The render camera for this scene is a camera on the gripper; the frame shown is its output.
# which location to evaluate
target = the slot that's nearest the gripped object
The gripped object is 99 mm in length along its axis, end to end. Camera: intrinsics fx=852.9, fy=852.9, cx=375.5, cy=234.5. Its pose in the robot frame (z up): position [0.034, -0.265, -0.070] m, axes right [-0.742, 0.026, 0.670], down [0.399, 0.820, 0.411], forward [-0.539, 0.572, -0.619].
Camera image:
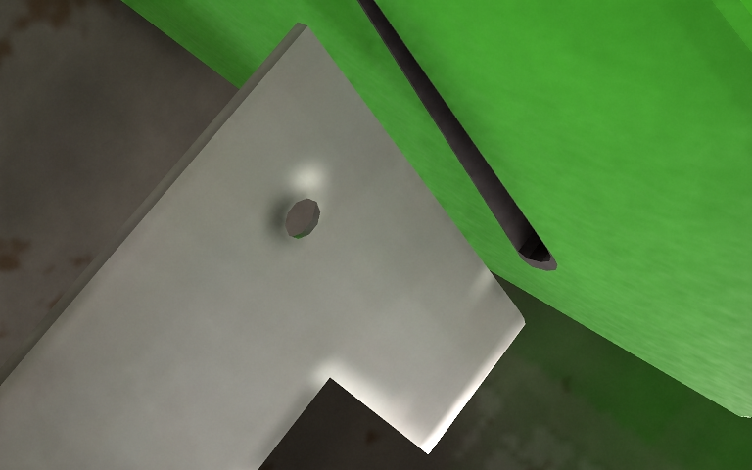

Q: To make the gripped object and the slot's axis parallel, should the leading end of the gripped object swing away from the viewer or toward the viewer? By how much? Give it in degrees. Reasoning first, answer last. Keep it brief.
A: Leading end at (447, 220)
20 mm back along its center line: (308, 397)
If it were straight, that would be at (310, 398)
The difference has a component of 0.2 px toward the viewer
At about 0.66 px/mm, that's 0.2 / 0.66 = 0.3 mm
Its tail end leans asin(0.3 / 20) = 1° that way, so its leading end points away from the viewer
So: Toward, 1 degree
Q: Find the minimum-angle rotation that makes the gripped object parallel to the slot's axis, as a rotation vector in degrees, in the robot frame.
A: [0, 0, 1]
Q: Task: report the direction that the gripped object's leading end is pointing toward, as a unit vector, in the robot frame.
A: [-0.85, -0.53, 0.00]
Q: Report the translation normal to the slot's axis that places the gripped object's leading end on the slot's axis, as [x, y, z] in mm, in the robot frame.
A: [-4.5, 7.0, -8.3]
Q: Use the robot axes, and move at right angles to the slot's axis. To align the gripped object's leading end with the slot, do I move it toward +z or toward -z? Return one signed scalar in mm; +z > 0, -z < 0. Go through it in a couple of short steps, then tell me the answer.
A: Move to the right ≈ -1.8 mm, along [-0.32, 0.49, 0.81]
Move away from the viewer ≈ 11.6 mm, along [-0.44, 0.68, -0.59]
z: -1.8 × 0.81 + 11.6 × -0.59 = -8.3 mm
So: -8.3
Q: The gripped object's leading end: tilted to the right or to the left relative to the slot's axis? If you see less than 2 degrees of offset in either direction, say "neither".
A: neither
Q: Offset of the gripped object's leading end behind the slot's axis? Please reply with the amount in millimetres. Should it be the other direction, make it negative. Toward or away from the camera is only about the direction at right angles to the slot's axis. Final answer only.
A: -11.6
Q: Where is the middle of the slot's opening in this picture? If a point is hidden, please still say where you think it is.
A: (474, 154)
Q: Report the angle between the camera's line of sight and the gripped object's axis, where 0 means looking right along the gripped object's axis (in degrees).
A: 77 degrees
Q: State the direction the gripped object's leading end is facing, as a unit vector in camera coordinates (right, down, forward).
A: [0.62, -0.77, 0.16]
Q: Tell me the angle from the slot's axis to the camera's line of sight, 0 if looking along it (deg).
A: 74 degrees
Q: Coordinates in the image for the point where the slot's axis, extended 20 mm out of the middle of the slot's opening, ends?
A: (358, 304)
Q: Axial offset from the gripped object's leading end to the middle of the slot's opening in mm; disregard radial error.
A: 9.8 mm
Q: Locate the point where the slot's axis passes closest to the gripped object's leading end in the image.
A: (418, 226)
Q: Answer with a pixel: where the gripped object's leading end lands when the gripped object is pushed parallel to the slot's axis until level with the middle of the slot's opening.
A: (511, 137)
